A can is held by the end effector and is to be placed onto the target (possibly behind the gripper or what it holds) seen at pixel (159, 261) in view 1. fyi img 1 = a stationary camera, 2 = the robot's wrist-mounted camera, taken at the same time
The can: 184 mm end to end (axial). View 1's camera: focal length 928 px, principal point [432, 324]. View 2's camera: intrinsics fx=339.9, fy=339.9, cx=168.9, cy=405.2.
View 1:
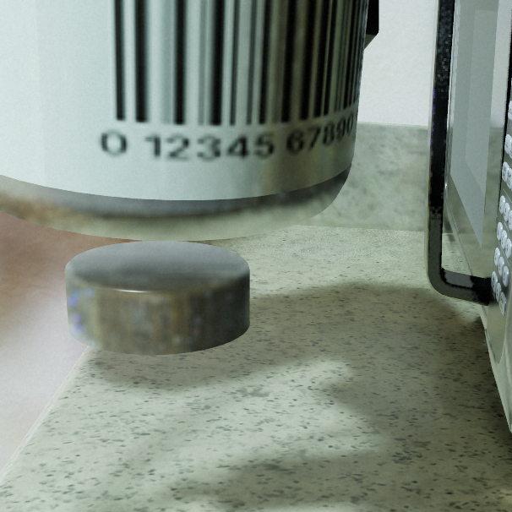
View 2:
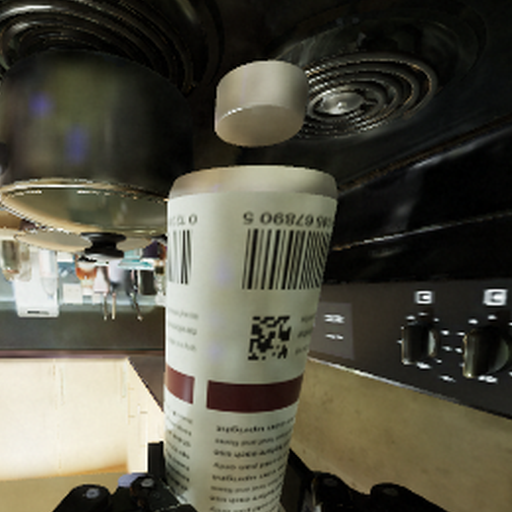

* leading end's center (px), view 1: [159, 175]
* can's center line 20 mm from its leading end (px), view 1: [159, 27]
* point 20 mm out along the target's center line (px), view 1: [156, 123]
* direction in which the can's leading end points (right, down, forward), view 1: [-0.13, 0.89, 0.44]
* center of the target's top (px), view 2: [257, 129]
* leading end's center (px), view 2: [251, 182]
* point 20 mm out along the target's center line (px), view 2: [250, 204]
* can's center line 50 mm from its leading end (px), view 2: [235, 338]
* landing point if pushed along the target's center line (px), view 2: [255, 133]
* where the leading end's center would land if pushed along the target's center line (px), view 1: [161, 267]

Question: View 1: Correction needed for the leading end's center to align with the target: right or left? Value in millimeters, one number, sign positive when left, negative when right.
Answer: 0

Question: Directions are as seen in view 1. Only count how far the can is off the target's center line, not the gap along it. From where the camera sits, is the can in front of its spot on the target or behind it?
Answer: in front

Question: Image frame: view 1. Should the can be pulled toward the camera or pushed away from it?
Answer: pushed

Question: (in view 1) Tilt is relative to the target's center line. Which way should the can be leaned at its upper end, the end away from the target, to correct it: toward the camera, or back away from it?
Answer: Back away from it
